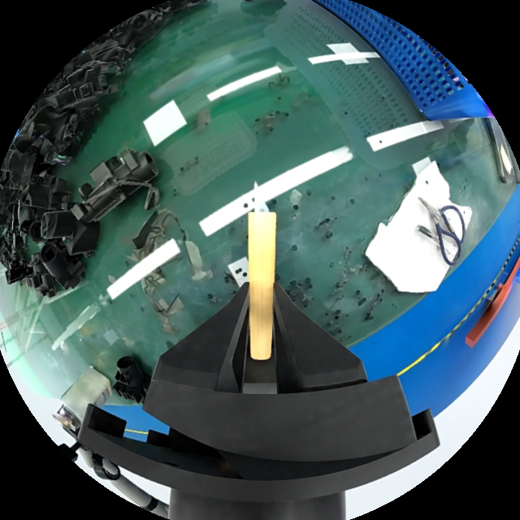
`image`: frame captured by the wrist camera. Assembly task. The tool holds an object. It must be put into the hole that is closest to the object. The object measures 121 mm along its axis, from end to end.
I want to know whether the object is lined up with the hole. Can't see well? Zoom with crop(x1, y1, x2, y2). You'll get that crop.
crop(210, 300, 310, 400)
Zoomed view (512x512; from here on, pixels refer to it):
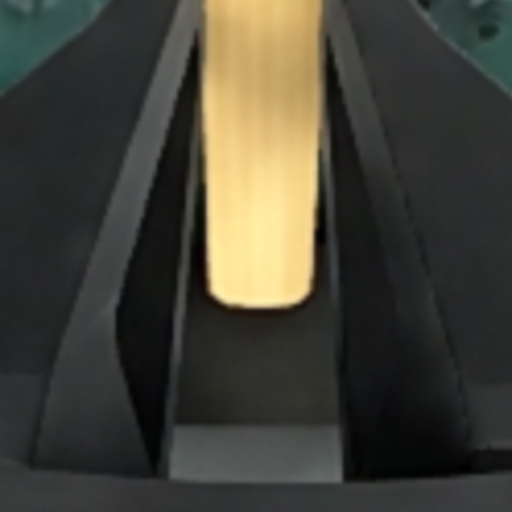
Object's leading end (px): (260, 295)
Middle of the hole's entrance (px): (260, 291)
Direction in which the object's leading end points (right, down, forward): [-0.01, 0.96, 0.26]
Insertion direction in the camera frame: [0.02, 0.85, 0.52]
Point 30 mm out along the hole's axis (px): (257, 178)
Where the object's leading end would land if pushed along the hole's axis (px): (260, 303)
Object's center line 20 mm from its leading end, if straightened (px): (257, 224)

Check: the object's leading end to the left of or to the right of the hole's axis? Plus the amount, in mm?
0 mm

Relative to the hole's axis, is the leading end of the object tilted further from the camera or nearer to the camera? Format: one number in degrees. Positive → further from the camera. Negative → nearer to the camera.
-16

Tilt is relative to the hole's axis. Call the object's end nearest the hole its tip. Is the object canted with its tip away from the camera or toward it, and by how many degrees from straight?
Tip toward the camera, 16°

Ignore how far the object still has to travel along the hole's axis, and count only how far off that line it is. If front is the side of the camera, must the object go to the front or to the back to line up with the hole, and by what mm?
To the back, 2 mm.

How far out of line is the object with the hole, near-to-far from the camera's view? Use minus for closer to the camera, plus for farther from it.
-2 mm

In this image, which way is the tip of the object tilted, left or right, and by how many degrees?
Left, 2 degrees

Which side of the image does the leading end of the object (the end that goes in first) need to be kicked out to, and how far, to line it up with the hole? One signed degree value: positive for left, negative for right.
-2°
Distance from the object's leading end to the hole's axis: 2 mm
